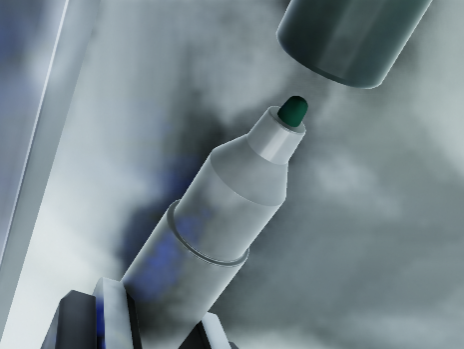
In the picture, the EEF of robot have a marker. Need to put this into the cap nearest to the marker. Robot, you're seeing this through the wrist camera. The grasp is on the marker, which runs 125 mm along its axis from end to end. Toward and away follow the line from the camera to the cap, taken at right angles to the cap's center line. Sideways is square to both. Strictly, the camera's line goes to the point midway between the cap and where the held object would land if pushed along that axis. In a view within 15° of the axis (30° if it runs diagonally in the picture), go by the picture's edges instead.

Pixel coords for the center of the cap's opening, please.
[327, 58]
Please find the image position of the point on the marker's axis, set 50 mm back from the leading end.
[162, 296]
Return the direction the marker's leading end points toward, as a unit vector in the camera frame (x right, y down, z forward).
[0.44, -0.67, -0.60]
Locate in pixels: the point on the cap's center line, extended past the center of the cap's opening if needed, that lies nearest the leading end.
[305, 100]
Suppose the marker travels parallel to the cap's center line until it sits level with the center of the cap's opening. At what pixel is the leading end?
[324, 57]
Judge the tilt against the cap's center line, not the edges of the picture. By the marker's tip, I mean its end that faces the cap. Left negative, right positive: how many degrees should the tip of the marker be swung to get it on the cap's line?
-7°
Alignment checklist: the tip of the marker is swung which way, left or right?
right
